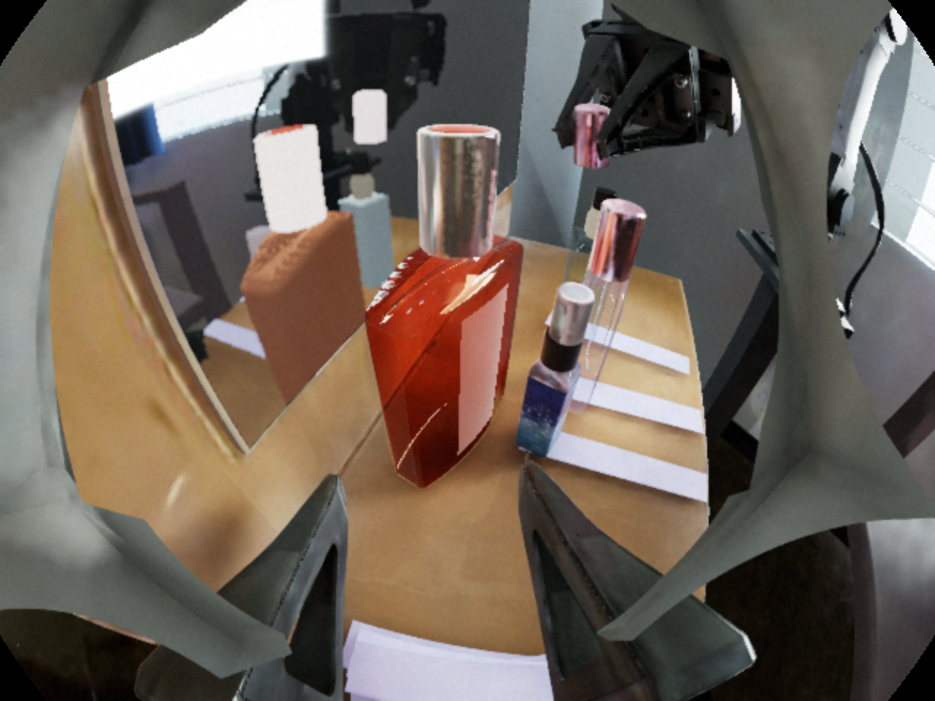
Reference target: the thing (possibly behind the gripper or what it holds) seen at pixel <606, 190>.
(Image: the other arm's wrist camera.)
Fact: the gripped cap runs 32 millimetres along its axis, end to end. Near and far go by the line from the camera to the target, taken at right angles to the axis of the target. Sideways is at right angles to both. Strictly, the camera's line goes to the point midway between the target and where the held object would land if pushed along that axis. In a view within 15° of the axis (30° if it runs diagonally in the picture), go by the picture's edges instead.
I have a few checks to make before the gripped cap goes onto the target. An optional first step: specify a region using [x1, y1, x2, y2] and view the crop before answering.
[500, 70, 650, 220]
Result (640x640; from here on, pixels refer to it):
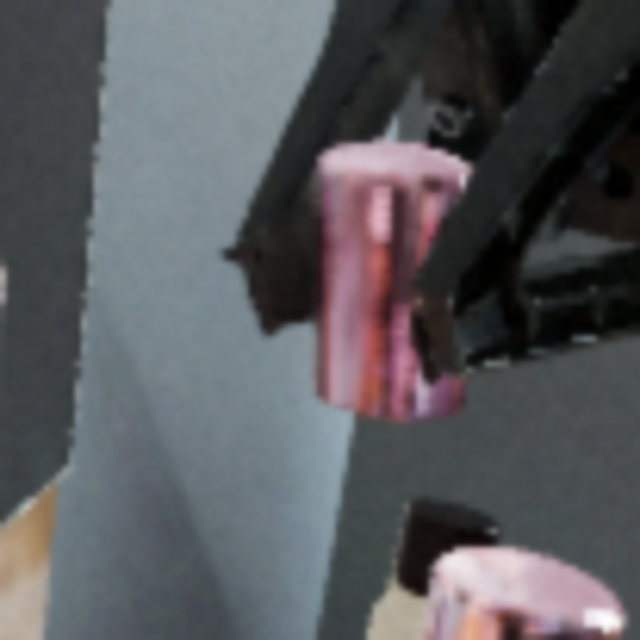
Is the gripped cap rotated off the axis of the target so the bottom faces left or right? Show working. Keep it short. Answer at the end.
Bottom at (387, 396)
30 mm back along its center line: (397, 162)
If it were straight, that would be at (423, 163)
The difference has a component of 24.7 px left
At about 8.6 px/mm, that's 24.7 / 8.6 = 2.9 mm
Its upper end leans asin(2.9 / 30) = 6° that way, so its bottom points right
Final answer: Right
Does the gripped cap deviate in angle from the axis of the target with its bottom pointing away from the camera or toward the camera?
Away
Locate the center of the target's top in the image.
(454, 514)
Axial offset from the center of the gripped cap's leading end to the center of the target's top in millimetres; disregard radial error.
13.7 mm
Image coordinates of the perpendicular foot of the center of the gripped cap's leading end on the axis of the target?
(473, 412)
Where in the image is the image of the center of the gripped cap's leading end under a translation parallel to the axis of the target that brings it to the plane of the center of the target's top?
(370, 498)
